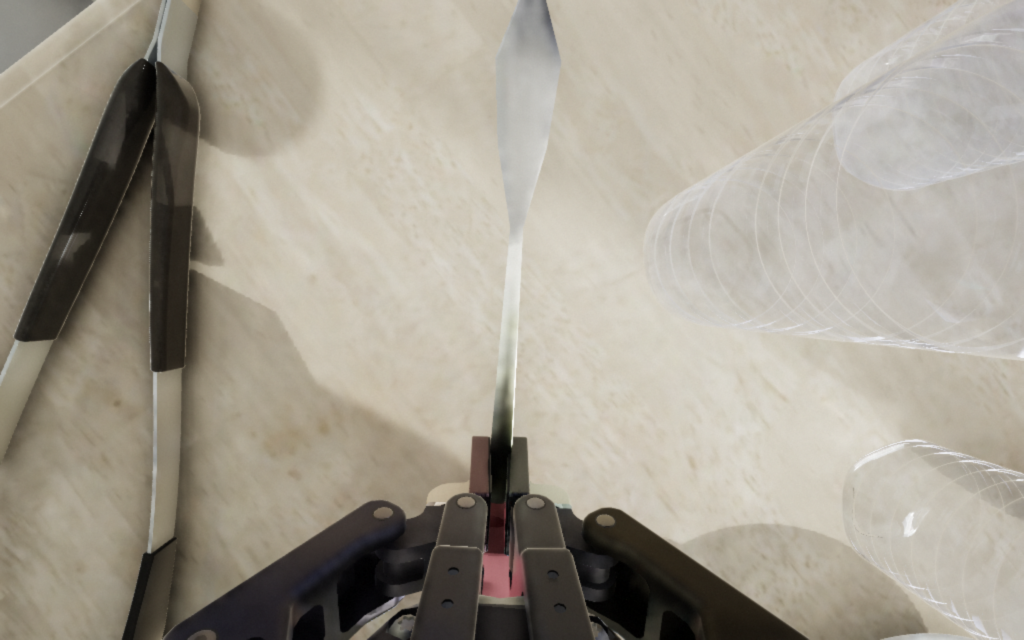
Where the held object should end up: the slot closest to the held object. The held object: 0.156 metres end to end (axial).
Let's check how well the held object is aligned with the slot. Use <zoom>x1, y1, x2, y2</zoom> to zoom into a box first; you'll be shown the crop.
<zoom>440, 410, 570, 540</zoom>
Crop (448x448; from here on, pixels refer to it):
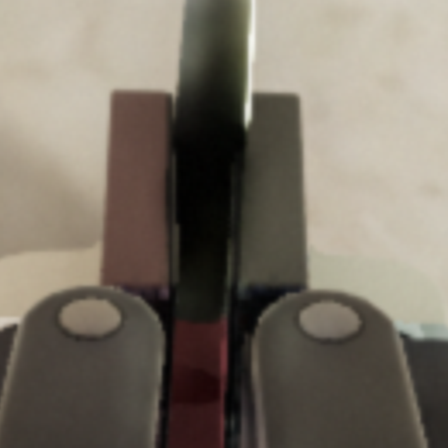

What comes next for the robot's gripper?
Tilt the held object's tail end 6° to the near side, pivoting on its leading end. Move the held object 2 mm left and 2 mm to the far side. Then guide it straight in.
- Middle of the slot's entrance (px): (171, 383)
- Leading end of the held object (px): (197, 320)
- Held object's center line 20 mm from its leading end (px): (210, 137)
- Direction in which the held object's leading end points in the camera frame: [-0.07, 0.97, 0.23]
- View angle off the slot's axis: 49°
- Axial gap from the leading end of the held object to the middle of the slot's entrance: 9 mm
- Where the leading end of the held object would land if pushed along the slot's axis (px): (191, 395)
